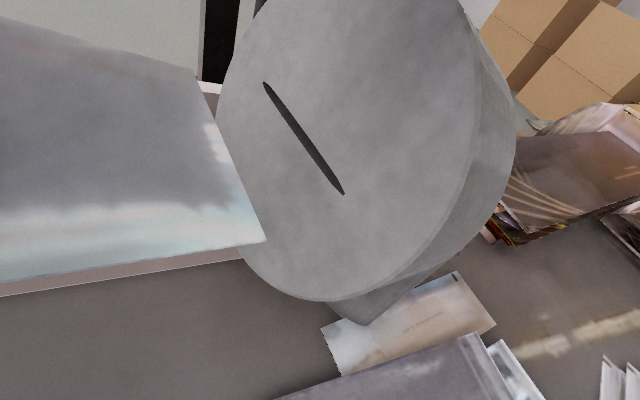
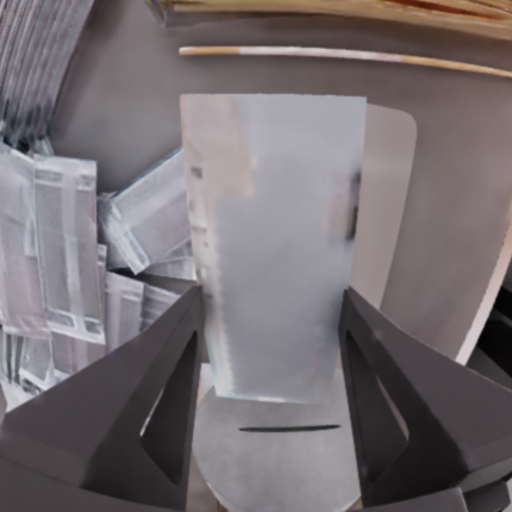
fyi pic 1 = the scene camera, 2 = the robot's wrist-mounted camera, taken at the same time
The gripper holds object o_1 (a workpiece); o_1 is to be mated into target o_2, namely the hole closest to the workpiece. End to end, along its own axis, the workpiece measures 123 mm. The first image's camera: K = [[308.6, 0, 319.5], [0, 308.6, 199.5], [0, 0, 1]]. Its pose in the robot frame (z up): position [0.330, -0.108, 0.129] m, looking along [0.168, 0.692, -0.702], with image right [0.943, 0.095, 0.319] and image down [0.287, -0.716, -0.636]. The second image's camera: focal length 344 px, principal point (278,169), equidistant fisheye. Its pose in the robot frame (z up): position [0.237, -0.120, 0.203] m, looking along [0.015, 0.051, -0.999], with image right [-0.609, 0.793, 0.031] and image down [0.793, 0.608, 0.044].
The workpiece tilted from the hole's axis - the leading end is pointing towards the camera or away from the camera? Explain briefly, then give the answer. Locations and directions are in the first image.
If it were straight, the workpiece would be seen about 59° from end-on
It's seen about 61° from end-on
Its tail end leans 61 - 59 = 2° away from the camera, so its leading end points towards the camera
Answer: Towards
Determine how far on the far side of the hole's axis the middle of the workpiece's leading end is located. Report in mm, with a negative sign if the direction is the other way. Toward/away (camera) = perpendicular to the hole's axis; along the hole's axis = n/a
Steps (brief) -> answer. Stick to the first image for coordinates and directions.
The first image: leading end at (223,143), hole at (298,131)
The second image: leading end at (272,401), hole at (290,429)
Let g be the gap along the axis, d the offset away from the first image's camera, and s the offset downward in the first image
s ≈ 6.7 mm
In the first image it looks 14.7 mm out along the axis: 0.73 g + 0.69 d - 0.04 s = 14.7
In the second image it looks -8.9 mm across the axis (right is positive): 0.76 d - 0.65 s = -8.9
Solving: g = 26.2 mm, d = -6.0 mm
Answer: -6.0
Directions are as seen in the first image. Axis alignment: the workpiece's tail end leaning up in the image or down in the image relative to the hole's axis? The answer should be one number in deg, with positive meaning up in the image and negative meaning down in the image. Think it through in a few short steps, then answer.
Leading end at (223,143)
30 mm back along its center line: (30,122)
If it were straight, that would be at (31,109)
The difference has a component of 13.3 px down in the image
At about 7.21 px/mm, that's 13.3 / 7.21 = 1.8 mm
Its tail end leans asin(1.8 / 30) = 3° that way, so its leading end points up in the image
Answer: -3
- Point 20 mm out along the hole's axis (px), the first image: (238,115)
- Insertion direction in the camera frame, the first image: [0.65, 0.02, 0.76]
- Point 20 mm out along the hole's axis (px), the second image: (292,411)
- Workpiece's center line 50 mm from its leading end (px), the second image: (271,320)
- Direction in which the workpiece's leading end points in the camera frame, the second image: [-0.01, 0.95, 0.31]
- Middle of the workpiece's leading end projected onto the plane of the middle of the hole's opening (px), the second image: (272,425)
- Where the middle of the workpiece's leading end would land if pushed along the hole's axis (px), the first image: (308,158)
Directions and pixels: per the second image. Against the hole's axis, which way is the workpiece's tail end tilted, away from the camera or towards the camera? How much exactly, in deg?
Away, 4°
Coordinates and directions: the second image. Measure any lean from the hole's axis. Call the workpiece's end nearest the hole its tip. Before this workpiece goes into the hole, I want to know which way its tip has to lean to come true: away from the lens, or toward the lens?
Away from the lens
